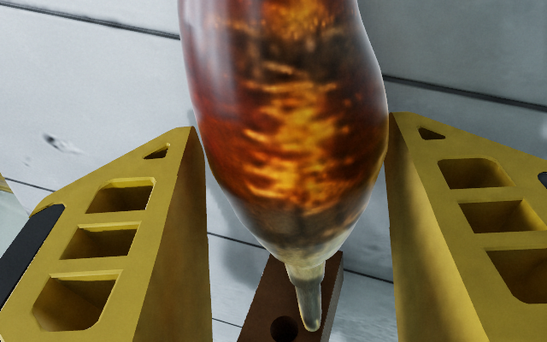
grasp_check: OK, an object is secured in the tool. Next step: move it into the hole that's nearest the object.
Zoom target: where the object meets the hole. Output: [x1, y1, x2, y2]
[230, 192, 380, 342]
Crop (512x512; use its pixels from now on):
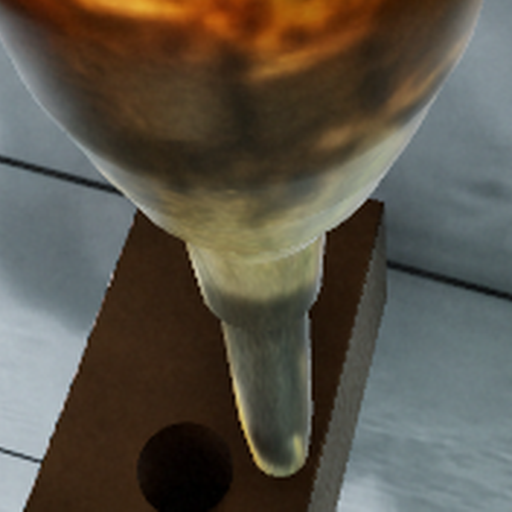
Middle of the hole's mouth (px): (184, 468)
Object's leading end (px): (280, 454)
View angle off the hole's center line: 24.6 degrees
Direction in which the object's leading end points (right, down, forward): [0.13, 0.76, 0.63]
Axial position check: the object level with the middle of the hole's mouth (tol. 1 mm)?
Yes
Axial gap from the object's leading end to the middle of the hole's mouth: 1 mm
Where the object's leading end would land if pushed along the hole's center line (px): (281, 458)
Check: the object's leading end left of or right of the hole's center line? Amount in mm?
Right, 10 mm
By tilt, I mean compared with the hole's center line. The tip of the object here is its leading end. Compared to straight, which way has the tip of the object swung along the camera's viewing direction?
Toward the camera
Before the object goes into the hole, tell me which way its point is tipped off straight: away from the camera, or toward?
Toward
